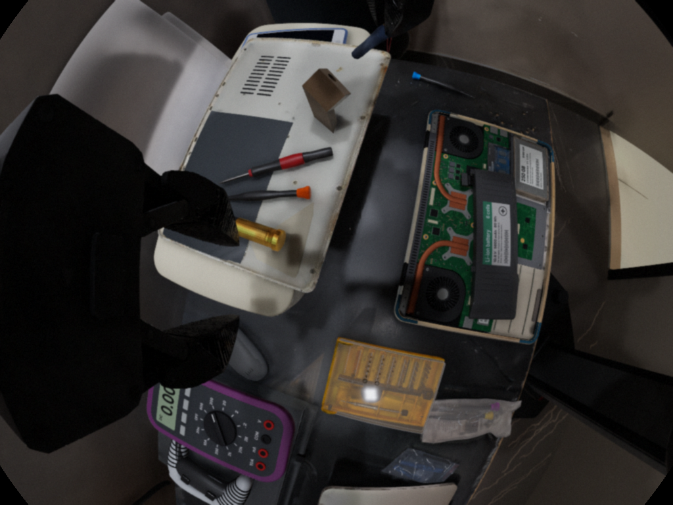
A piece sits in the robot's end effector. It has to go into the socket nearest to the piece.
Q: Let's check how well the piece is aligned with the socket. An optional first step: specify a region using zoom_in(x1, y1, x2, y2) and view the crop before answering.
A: zoom_in(290, 30, 390, 130)
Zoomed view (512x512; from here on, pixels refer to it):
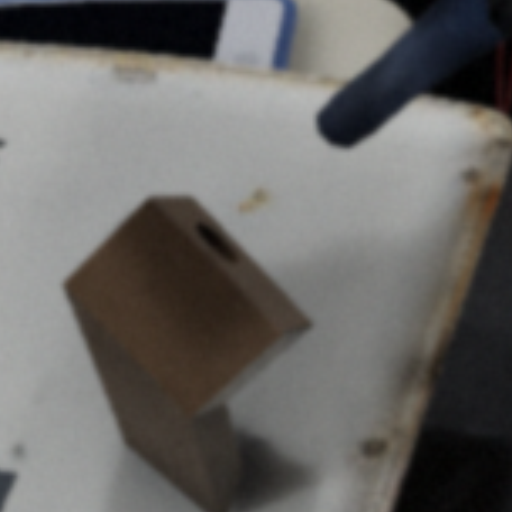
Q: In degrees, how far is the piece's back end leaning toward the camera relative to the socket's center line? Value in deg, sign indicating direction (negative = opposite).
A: -1
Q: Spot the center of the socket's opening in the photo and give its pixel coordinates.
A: [217, 243]
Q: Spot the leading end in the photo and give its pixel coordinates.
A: [325, 138]
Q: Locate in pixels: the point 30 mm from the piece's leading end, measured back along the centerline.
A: [443, 40]
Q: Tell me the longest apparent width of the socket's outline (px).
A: 57 px
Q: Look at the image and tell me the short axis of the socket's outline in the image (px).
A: 14 px
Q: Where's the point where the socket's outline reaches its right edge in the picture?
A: [238, 263]
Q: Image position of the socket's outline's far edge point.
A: [222, 238]
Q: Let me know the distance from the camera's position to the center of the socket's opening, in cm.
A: 29.8 cm
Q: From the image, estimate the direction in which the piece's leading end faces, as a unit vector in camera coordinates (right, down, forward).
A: [-0.70, 0.42, 0.58]
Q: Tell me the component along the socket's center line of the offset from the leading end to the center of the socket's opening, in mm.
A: 31.5 mm
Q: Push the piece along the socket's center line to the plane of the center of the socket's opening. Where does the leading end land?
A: [209, 242]
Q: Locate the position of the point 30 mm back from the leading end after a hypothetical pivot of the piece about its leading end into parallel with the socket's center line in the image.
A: [442, 40]
